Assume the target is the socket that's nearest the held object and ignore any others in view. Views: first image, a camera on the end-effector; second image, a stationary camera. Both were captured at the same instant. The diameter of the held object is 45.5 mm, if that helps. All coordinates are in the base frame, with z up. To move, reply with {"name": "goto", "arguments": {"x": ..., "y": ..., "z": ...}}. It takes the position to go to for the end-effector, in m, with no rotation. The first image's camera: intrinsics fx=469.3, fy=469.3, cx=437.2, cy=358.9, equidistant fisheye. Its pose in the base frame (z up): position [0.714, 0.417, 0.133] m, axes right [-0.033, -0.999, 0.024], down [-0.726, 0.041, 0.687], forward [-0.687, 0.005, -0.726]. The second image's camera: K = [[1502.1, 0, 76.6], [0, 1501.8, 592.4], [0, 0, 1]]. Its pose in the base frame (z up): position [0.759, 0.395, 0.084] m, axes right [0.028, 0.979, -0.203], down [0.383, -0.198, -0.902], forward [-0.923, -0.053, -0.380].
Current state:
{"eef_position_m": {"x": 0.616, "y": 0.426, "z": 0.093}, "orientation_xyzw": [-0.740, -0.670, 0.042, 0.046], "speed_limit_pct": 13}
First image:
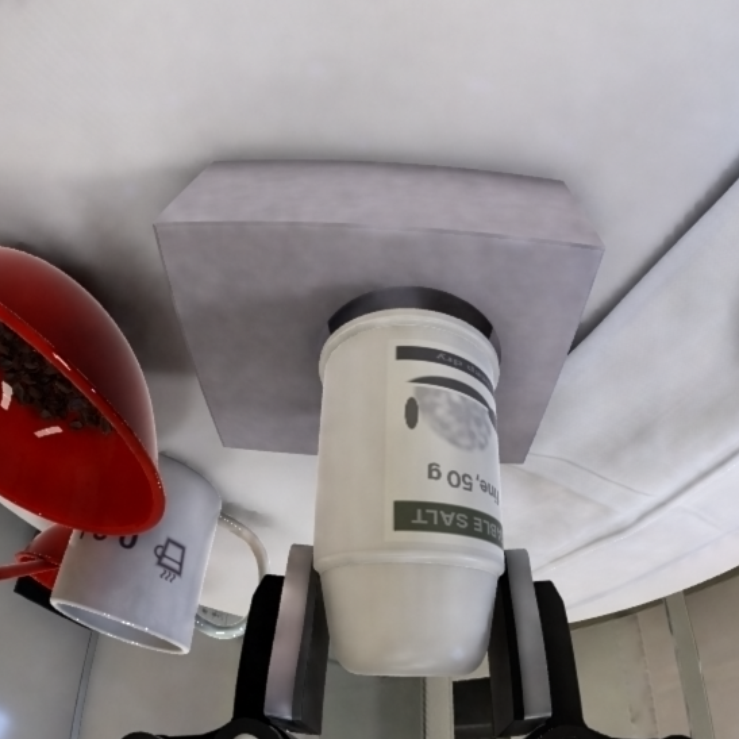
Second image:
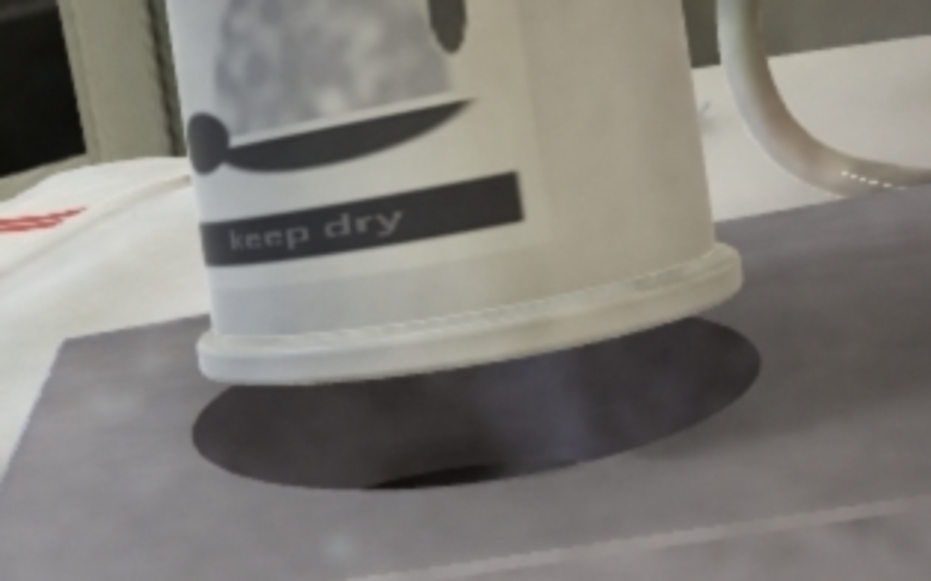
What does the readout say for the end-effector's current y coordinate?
0.426 m

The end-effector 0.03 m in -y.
{"name": "goto", "arguments": {"x": 0.616, "y": 0.396, "z": 0.093}}
